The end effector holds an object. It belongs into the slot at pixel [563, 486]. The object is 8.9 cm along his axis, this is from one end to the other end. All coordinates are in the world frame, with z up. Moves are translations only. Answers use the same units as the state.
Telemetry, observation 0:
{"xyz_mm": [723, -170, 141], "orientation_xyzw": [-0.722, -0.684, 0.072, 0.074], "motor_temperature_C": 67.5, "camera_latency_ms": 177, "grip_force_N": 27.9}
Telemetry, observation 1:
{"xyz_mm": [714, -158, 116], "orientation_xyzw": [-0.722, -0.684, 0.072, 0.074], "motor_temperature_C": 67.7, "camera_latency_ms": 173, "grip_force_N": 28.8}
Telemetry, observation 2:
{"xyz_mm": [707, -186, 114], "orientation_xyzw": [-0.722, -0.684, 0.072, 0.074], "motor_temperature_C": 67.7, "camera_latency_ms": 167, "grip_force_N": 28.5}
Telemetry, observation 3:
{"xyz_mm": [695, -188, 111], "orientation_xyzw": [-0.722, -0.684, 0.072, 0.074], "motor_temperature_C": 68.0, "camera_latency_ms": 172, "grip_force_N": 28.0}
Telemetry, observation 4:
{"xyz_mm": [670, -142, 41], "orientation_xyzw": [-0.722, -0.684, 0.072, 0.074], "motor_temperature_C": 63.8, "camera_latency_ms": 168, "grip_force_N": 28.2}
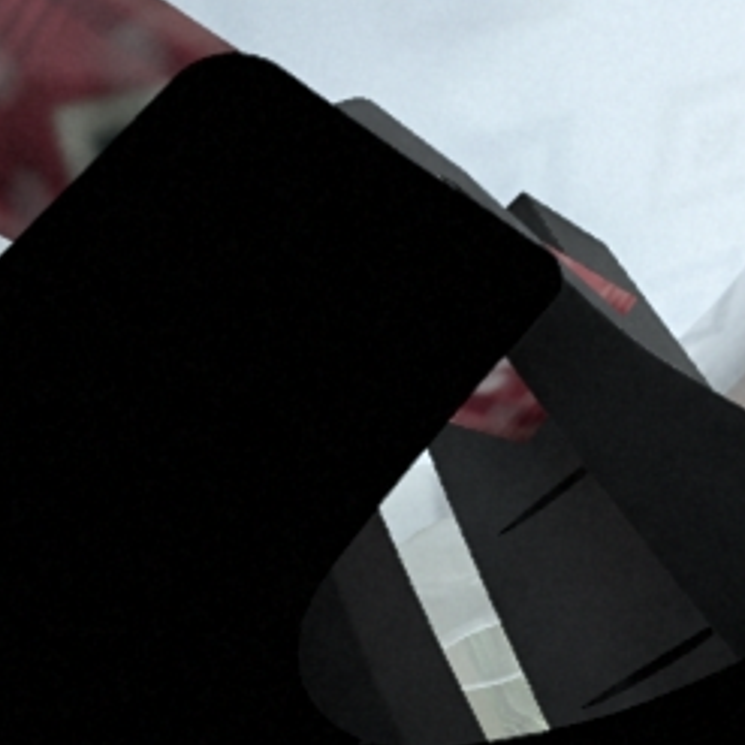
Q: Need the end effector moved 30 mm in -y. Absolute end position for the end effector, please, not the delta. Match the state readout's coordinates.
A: [670, -172, 41]
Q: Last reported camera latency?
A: 168 ms
